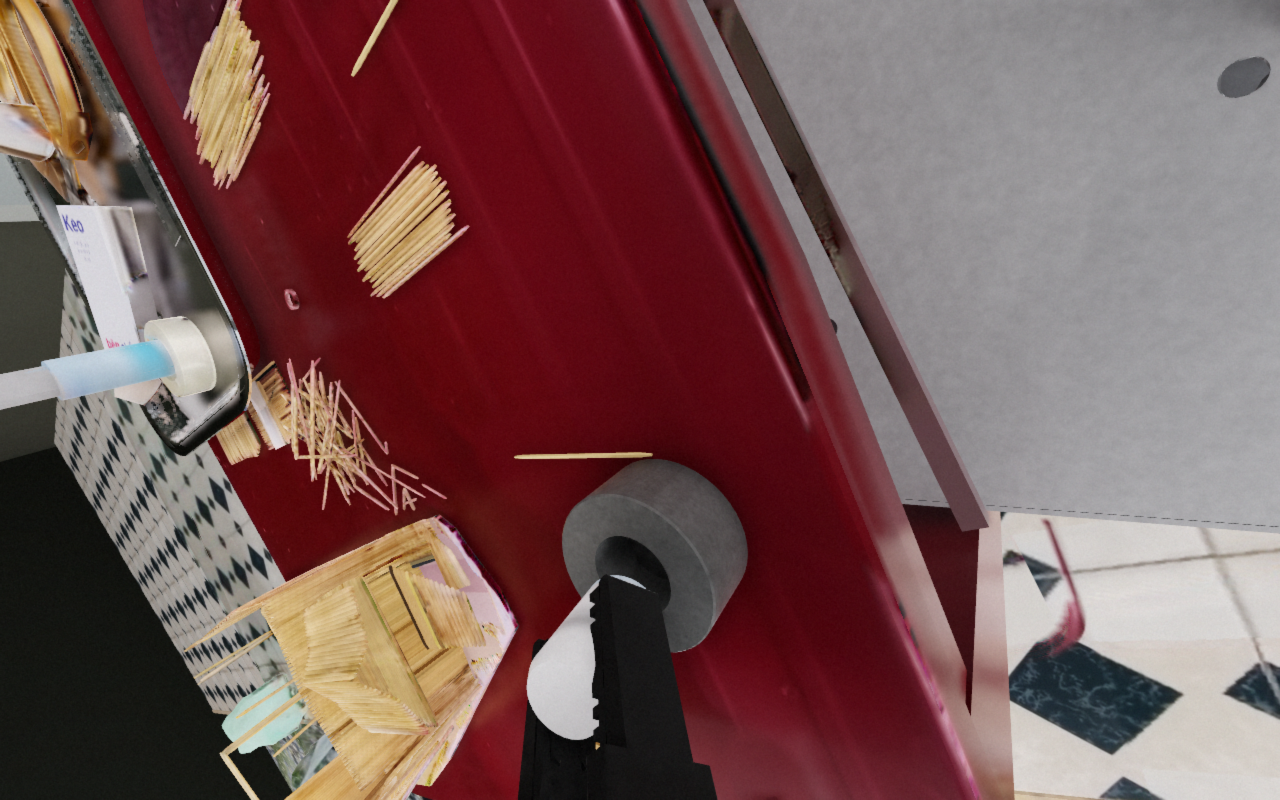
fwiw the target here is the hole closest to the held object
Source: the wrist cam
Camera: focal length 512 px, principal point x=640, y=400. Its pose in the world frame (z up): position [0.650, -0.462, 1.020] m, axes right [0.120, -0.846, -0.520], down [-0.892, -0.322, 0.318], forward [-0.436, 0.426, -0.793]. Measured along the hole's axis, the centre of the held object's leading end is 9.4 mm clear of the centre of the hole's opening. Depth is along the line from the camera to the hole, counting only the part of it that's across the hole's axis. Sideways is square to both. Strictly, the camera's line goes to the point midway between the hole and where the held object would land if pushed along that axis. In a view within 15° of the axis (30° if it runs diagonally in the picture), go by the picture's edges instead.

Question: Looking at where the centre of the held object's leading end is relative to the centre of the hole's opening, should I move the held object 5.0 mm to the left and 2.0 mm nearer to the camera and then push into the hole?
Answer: No. Tilt the held object's back end 4° to the left and 12° further from the camera, pivoting on its leading end. Then make that move, and push it straight in.
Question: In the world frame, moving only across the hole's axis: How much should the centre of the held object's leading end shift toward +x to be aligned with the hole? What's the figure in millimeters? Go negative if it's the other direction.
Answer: 3.7
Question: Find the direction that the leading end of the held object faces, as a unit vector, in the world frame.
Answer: [-0.17, 0.14, -0.98]
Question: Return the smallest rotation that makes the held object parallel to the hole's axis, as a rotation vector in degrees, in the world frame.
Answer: [-8, -10, 0]
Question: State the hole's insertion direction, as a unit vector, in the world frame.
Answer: [0.00, 0.00, -1.00]
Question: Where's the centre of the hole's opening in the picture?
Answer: x=631, y=576
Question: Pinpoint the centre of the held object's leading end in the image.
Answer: x=623, y=613
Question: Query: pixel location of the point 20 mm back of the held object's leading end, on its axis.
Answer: x=589, y=663
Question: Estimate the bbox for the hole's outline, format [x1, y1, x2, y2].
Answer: [595, 536, 670, 615]
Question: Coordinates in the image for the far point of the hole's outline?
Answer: x=612, y=598
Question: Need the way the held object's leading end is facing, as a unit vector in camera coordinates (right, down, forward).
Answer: [0.37, -0.21, 0.91]
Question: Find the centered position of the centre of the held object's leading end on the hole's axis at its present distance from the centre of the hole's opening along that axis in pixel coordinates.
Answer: x=612, y=596
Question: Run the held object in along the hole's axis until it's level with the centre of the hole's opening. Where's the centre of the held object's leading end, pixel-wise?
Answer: x=641, y=592
